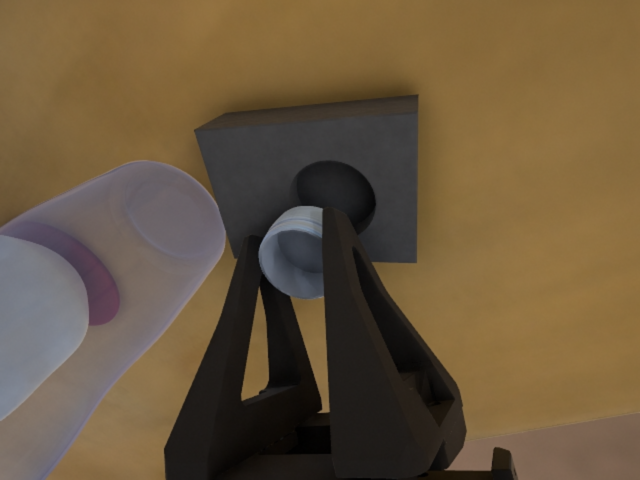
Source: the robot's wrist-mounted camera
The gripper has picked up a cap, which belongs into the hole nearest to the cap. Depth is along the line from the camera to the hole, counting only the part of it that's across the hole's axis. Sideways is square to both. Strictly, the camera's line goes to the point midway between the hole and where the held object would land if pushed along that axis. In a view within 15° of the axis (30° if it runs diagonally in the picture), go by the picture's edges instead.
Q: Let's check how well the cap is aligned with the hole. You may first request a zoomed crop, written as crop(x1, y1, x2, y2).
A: crop(190, 140, 430, 380)
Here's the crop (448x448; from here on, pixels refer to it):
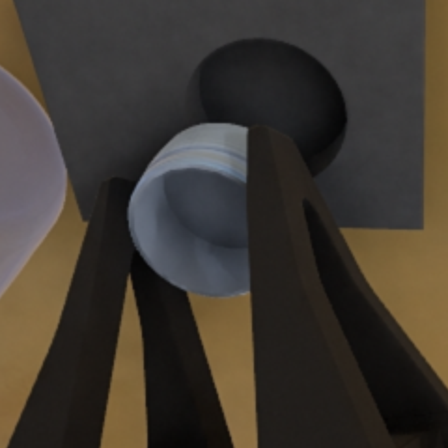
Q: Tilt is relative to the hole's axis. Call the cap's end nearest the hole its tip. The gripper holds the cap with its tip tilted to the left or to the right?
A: The tip is tilted to the right.
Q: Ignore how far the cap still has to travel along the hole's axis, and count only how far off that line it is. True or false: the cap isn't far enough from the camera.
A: False
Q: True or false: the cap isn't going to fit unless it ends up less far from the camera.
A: True
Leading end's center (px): (228, 188)
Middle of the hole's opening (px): (263, 117)
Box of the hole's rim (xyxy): [184, 38, 347, 187]
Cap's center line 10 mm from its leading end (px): (215, 211)
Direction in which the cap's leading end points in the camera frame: [0.26, -0.48, 0.84]
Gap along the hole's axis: 2.7 mm
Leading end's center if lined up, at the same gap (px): (261, 123)
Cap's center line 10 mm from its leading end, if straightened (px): (217, 214)
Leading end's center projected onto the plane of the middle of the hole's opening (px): (231, 182)
